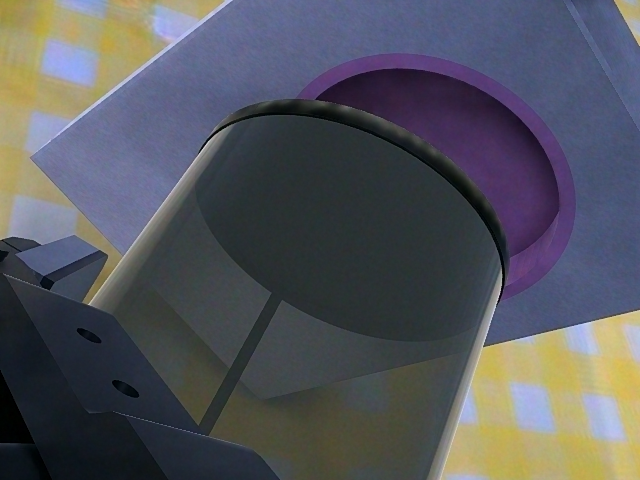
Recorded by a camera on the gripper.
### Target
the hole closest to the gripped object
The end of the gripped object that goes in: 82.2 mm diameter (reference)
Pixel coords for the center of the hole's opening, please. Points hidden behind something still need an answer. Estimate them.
(415,195)
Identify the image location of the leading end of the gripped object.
(347,228)
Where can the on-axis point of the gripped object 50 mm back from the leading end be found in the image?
(261,396)
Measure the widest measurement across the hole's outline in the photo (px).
281 px
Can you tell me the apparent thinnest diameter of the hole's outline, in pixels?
218 px
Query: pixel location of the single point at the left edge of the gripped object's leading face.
(202,157)
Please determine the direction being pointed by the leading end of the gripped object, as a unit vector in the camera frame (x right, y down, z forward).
[0.39, -0.73, 0.56]
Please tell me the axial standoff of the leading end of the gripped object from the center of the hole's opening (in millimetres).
42.0 mm
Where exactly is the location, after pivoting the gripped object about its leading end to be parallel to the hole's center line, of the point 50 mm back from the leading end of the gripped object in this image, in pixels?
(264,375)
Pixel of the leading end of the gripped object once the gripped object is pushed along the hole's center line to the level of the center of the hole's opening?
(396,140)
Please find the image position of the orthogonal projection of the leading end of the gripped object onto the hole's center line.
(371,286)
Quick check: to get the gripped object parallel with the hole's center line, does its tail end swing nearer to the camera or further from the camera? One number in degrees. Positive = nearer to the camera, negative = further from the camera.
+10
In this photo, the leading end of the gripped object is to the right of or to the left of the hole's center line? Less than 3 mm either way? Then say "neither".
left
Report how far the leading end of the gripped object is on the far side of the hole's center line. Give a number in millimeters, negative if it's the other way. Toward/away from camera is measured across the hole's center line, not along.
-15.0
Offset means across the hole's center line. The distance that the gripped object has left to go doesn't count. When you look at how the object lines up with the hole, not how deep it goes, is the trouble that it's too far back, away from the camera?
No
